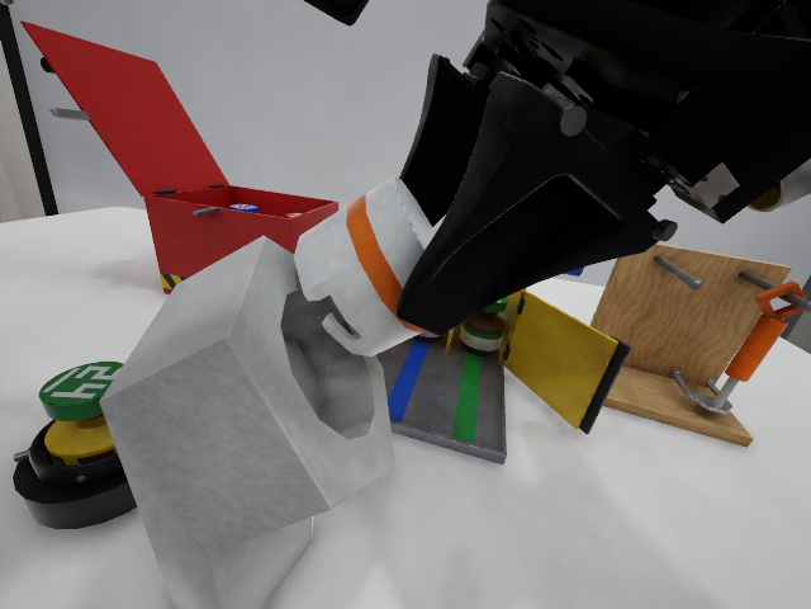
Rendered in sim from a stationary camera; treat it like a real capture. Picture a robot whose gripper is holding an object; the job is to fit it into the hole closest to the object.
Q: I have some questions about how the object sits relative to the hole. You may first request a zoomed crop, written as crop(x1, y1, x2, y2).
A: crop(140, 110, 530, 500)
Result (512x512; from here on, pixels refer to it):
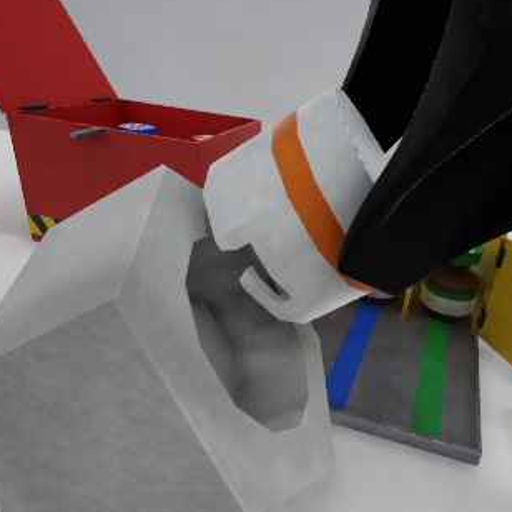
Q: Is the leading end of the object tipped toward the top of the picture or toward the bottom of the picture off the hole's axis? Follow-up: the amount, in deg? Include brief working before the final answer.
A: Leading end at (266, 241)
30 mm back along its center line: (338, 201)
If it were straight, that would be at (341, 204)
The difference has a component of 2.7 px toward the top of the picture
At about 2.94 px/mm, that's 2.7 / 2.94 = 0.9 mm
Its rear end leans asin(0.9 / 30) = 2° that way, so its leading end points toward the bottom of the picture
So: down, 2°
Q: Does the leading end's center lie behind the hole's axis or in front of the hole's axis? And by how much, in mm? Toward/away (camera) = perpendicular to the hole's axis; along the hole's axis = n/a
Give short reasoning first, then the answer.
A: Leading end at (266, 241), hole at (256, 326)
Gap along the axis ≈ 7.5 mm
Pushed straight in, it lands at (249, 250)
Its miss has a component of 26.3 px away from the viewer
Scale that way ≈ 1.19 px/mm
Offset = 26.3 / 1.19 = 22.1 mm
So: behind, 22.1 mm
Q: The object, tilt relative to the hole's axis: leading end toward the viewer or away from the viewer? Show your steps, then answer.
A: If it were straight, the object would be seen about 71° from end-on
It's seen about 66° from end-on
Its rear end leans 71 - 66 = 5° toward the viewer, so its leading end points away from the viewer
So: away
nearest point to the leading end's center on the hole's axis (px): (277, 316)
